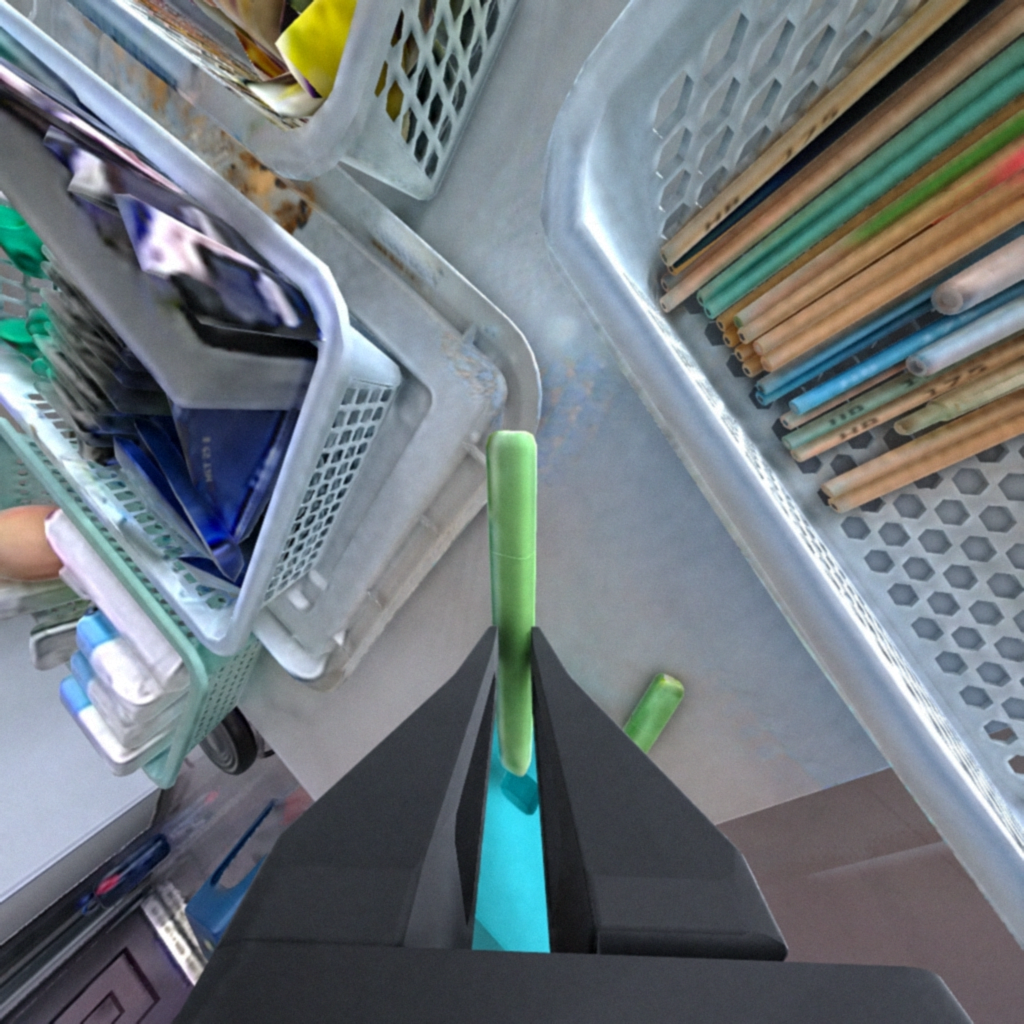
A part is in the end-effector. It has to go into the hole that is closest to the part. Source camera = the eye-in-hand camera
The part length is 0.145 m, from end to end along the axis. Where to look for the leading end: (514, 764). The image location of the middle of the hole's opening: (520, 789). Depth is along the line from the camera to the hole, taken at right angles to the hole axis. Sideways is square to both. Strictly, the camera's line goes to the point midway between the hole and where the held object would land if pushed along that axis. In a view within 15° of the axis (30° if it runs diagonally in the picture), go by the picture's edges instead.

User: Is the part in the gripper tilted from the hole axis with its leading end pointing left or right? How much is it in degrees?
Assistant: Right, 15.0°
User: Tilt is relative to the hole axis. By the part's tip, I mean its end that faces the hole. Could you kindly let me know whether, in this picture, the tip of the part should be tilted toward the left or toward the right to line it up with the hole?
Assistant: The tip should be tilted toward the left.
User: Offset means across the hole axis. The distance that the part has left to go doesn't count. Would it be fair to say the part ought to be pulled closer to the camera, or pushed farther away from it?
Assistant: pushed
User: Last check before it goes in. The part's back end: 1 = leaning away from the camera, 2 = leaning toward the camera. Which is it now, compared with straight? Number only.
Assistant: 2
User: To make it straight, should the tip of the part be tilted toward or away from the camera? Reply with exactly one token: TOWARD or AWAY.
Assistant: TOWARD
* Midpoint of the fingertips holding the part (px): (514, 639)
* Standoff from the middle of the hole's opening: 18 mm
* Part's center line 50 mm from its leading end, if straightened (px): (550, 683)
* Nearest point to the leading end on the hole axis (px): (532, 765)
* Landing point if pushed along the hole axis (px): (503, 788)
